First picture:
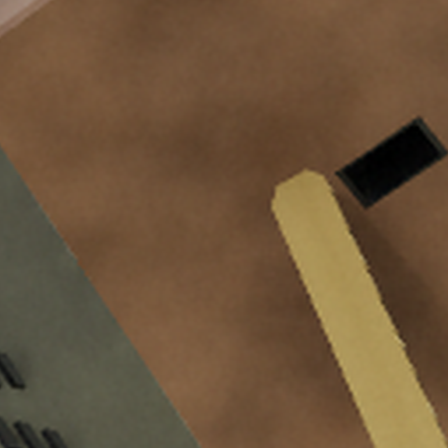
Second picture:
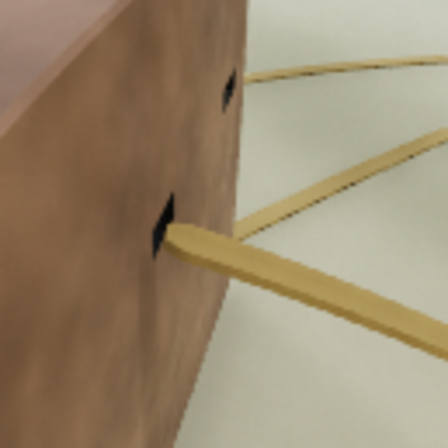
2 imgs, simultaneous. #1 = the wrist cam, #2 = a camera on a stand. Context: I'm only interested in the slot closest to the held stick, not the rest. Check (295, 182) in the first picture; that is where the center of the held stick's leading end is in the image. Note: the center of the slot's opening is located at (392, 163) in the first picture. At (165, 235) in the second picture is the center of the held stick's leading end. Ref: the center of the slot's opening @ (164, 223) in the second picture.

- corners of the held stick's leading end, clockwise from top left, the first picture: (269, 191), (314, 165), (320, 174), (275, 200)
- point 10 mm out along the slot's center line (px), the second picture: (247, 239)
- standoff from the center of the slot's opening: 2.3 mm
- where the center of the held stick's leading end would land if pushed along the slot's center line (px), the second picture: (143, 231)
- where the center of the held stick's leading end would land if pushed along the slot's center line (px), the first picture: (294, 171)
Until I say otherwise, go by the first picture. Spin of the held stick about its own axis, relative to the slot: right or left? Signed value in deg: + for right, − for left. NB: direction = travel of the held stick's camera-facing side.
+9
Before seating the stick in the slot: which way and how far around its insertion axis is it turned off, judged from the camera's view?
clockwise 9°
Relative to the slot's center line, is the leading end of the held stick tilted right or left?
left
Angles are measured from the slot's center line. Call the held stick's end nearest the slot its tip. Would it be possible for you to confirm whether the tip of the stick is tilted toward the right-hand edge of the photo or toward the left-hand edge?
It is tilted toward the left-hand edge.
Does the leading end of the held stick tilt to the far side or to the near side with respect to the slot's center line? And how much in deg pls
near side, 10°
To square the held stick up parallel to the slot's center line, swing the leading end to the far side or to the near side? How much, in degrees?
far side, 10°
